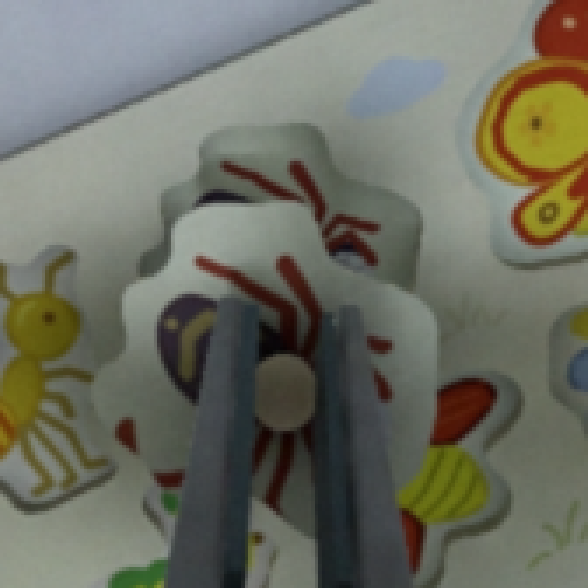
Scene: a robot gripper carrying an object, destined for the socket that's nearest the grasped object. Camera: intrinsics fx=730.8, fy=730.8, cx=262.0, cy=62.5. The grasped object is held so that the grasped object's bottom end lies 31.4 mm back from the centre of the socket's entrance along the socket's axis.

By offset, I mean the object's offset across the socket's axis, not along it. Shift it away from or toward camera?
Toward

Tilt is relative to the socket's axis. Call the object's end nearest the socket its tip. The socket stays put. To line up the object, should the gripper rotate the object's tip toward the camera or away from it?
Rotate the tip 19° toward the camera.

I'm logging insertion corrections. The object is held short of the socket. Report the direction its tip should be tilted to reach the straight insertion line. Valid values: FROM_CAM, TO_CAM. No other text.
TO_CAM

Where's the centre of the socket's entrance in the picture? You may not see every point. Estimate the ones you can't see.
(283, 252)

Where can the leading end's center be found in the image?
(268, 366)

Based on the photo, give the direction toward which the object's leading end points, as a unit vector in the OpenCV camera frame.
[-0.01, 0.09, 1.00]

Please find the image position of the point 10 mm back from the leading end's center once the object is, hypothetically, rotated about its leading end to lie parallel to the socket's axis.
(270, 401)

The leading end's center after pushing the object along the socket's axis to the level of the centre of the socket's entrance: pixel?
(263, 281)

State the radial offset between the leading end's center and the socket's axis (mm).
8.7
